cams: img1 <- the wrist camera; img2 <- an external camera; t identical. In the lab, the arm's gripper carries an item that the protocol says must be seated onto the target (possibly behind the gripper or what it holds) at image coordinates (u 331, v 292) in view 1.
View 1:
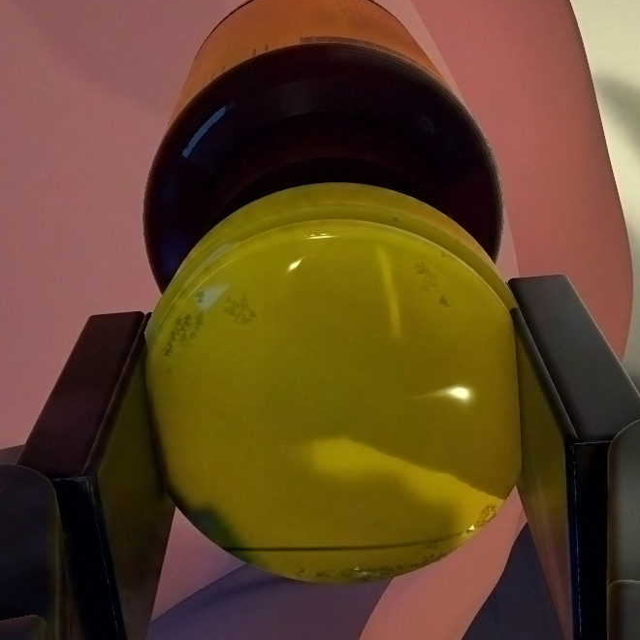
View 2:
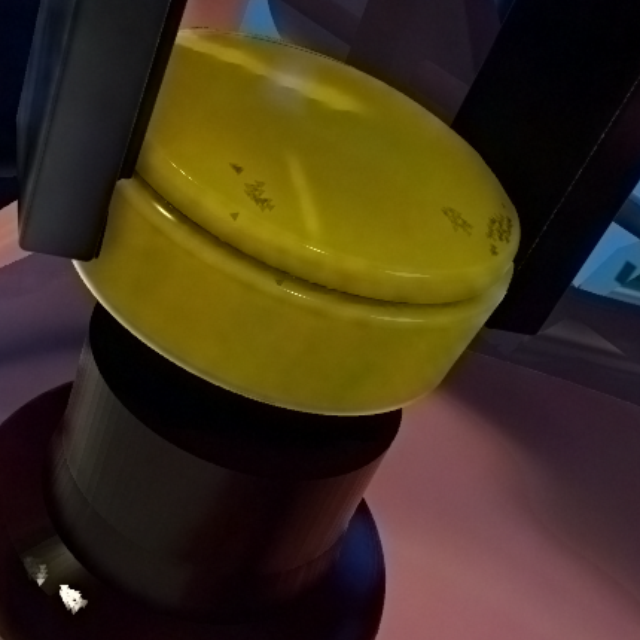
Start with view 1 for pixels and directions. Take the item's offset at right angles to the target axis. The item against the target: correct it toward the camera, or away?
toward the camera
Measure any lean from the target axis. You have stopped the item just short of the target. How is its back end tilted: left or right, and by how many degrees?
Left, 3.0°
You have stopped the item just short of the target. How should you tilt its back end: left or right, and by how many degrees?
Right, 3.0°
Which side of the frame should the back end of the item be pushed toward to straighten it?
Right
